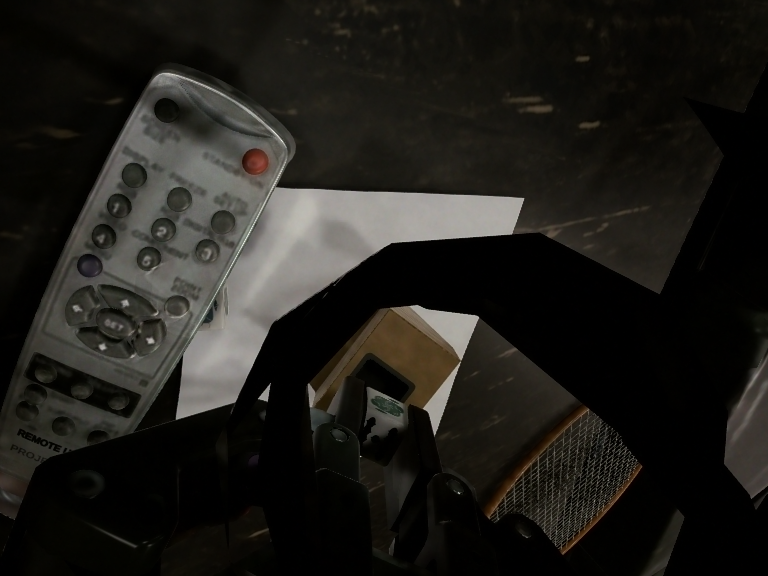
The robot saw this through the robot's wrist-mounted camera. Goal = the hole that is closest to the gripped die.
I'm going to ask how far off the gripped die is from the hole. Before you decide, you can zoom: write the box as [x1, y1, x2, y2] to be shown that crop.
[310, 340, 450, 480]
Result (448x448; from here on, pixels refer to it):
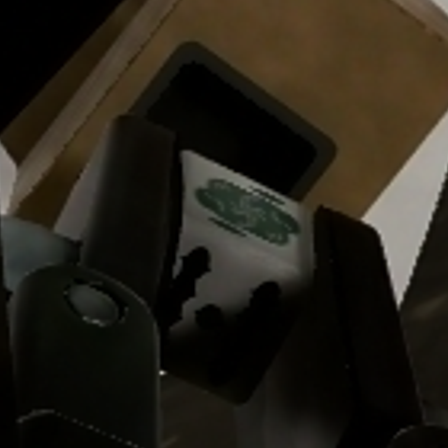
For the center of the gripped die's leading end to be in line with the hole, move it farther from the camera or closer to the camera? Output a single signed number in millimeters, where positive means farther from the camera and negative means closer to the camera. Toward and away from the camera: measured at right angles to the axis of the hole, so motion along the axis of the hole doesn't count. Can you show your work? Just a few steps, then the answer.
Leading end at (212, 236), hole at (206, 167)
Gap along the axis ≈ 25.9 mm
Pushed straight in, it lands at (208, 154)
Its miss has a component of 12.8 px closer to the camera
Scale that way ≈ 8.06 px/mm
Offset = 12.8 / 8.06 = 1.6 mm
Final answer: 1.6
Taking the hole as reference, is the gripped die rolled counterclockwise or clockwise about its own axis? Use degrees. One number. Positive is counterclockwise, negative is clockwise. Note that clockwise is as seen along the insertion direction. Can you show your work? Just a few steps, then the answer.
Across its leading end, its midline runs from (145, 203) to (279, 268)
Matched to the hole, that would run from (151, 194) to (273, 277)
So it's rolled about 9° counterclockwise
Final answer: 9
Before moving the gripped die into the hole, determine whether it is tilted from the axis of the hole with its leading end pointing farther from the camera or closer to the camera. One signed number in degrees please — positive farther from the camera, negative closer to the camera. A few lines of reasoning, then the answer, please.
Leading end at (212, 236)
10 mm back along its center line: (212, 284)
If it were straight, that would be at (214, 273)
The difference has a component of 10.6 px farther from the camera
At about 9.55 px/mm, that's 10.6 / 9.55 = 1.1 mm
Its tail end leans asin(1.1 / 10) = 6° that way, so its leading end points closer to the camera
Final answer: -6
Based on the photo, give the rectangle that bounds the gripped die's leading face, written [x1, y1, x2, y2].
[110, 141, 316, 327]
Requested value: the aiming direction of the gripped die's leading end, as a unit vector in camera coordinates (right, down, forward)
[-0.01, -0.27, 0.96]
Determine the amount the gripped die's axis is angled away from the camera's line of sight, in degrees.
28
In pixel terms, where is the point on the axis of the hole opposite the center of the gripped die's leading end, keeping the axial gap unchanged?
(211, 250)
